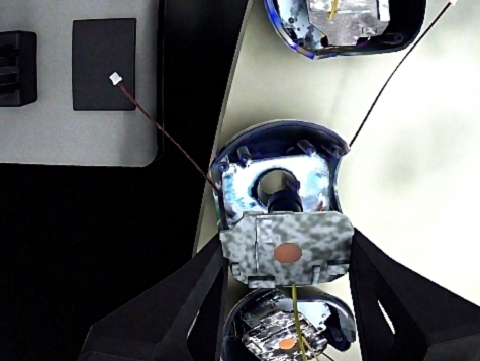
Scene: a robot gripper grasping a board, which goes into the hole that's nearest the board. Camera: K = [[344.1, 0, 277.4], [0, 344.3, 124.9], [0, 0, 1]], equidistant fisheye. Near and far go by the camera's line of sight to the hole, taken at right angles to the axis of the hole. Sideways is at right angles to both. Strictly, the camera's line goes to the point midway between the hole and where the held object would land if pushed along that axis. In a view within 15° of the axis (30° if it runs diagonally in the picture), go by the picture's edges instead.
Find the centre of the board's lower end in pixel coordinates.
(284, 203)

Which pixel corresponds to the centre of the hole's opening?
(278, 190)

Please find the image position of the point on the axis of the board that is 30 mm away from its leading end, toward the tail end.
(287, 247)

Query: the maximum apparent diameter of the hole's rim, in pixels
44 px

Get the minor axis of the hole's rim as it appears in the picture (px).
39 px

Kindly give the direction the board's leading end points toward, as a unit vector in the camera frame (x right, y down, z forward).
[-0.02, -0.39, 0.92]

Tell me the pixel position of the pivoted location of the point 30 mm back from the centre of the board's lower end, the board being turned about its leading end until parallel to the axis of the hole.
(301, 234)

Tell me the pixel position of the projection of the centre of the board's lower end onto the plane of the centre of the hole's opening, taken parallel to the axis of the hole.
(273, 182)

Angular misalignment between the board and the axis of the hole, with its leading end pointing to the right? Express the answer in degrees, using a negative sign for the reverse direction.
14

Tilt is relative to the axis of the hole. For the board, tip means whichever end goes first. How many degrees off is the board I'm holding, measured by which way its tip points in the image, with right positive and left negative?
14°

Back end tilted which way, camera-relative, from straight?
Away from the camera.

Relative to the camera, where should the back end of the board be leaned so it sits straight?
Toward the camera

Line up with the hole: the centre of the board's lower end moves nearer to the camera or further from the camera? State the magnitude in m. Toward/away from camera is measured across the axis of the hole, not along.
further, 0.006 m

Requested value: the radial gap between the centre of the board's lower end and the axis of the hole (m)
0.006 m
